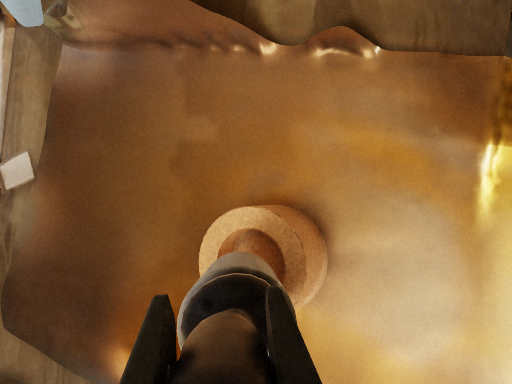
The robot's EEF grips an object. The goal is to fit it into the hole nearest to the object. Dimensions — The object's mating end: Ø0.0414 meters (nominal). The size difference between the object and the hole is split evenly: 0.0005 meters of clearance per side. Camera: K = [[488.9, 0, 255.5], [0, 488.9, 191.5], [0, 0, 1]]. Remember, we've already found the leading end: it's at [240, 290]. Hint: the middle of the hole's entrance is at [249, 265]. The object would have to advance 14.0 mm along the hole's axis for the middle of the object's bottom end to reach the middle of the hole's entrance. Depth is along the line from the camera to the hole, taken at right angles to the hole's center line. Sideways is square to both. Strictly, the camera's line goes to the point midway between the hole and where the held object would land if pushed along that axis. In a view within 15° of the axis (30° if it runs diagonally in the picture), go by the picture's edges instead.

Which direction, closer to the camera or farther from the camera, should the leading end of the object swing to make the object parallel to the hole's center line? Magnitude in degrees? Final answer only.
closer, 26 degrees
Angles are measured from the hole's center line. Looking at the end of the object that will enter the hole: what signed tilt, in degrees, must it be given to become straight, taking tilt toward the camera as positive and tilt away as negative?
26°
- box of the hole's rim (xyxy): [216, 228, 284, 303]
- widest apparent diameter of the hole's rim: 77 px
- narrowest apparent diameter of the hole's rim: 67 px
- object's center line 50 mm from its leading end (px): [241, 306]
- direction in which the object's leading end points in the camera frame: [-0.05, 0.06, 1.00]
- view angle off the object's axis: 8 degrees
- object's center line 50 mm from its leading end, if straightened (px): [189, 309]
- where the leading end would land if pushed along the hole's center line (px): [251, 285]
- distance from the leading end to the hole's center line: 11 mm
